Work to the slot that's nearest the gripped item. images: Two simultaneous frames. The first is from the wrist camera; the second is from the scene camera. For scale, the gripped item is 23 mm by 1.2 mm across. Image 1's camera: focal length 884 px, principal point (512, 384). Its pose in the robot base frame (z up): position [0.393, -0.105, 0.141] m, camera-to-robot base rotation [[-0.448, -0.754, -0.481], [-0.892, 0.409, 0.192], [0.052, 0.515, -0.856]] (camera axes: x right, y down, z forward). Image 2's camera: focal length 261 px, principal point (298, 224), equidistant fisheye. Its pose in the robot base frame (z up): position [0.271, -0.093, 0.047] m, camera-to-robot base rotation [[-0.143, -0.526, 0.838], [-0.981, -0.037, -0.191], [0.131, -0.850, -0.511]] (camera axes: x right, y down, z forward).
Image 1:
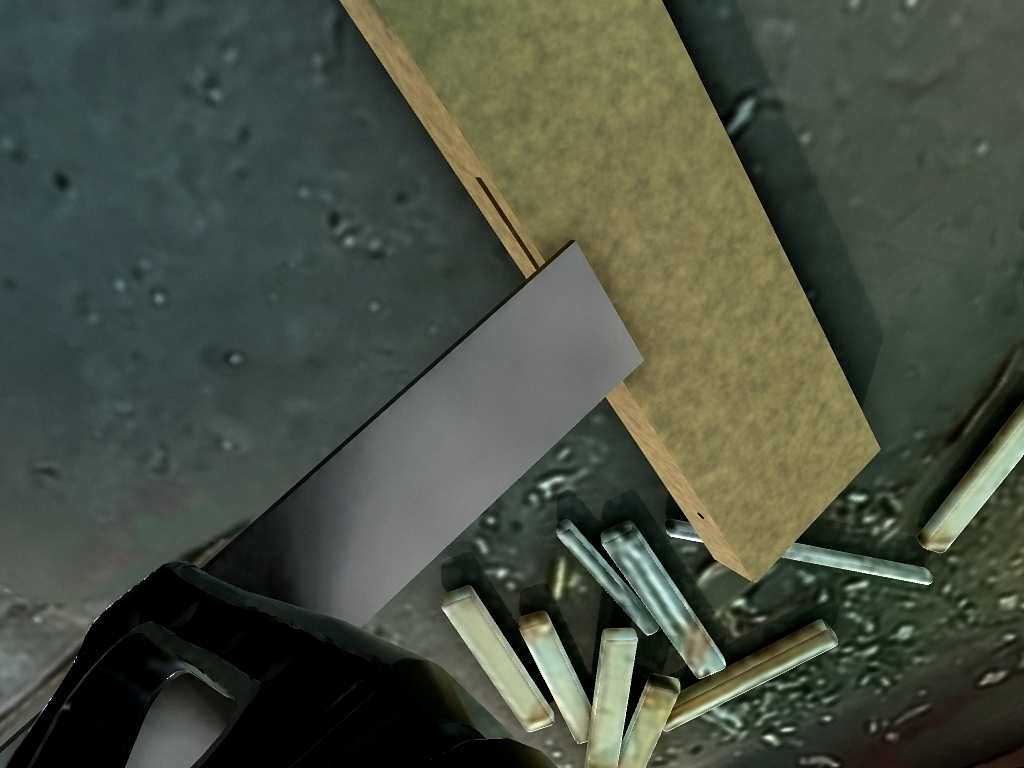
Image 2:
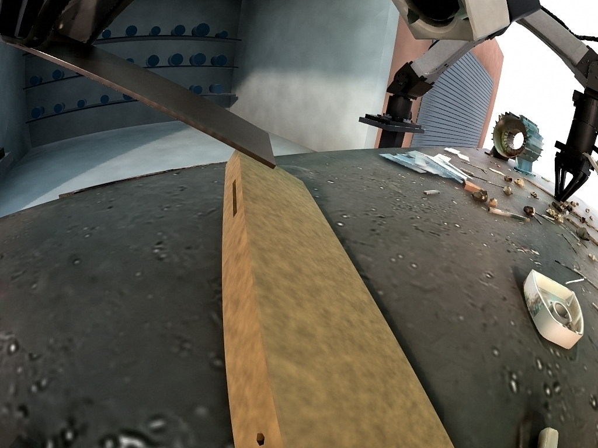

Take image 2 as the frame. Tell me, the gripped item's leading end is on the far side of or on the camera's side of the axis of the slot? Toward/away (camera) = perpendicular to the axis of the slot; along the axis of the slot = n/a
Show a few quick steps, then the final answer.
Image 2: leading end at (270, 148), slot at (234, 195)
Image 1: leading end at (609, 302), slot at (519, 240)
Let g be the gap along the axis, d the offset away from image 2's camera, and s the offset downward in image 2
s ≈ -16.4 mm
In image 2 it looks -2.6 mm out along the axis: 0.97 g + 0.22 d + 0.02 s = -2.6
In image 1 it looks 14.8 mm across the axis (down is positive): -1.0 d - 0.09 s = 14.8
Solving: g = 0.7 mm, d = -13.3 mm
So: camera's side
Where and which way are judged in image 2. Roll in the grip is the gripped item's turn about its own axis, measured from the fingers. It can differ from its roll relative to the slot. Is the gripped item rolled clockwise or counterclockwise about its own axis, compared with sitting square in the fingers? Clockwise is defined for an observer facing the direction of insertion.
clockwise
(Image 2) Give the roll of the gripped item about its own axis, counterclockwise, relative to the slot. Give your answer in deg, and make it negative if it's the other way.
-6
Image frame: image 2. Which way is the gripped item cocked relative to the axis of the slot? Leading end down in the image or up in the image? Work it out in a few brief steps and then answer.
Leading end at (270, 148)
50 mm back along its center line: (101, 63)
If it were straight, that would be at (104, 58)
The difference has a component of 5.5 px down in the image
At about 4.17 px/mm, that's 5.5 / 4.17 = 1.3 mm
Its tail end leans asin(1.3 / 50) = 1° that way, so its leading end points up in the image
So: up
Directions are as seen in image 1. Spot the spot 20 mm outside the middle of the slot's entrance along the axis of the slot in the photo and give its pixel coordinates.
(424, 323)
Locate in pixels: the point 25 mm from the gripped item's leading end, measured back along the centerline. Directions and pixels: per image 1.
(479, 421)
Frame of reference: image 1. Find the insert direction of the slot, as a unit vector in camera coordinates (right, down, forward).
[0.72, -0.66, 0.21]
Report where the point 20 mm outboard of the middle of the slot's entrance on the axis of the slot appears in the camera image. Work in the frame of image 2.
(176, 166)
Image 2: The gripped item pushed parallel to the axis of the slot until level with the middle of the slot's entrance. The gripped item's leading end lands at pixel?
(273, 150)
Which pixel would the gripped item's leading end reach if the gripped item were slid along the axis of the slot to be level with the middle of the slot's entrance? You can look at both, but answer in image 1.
(614, 298)
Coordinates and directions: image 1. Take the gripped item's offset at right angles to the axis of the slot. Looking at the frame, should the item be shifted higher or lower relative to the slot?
Higher
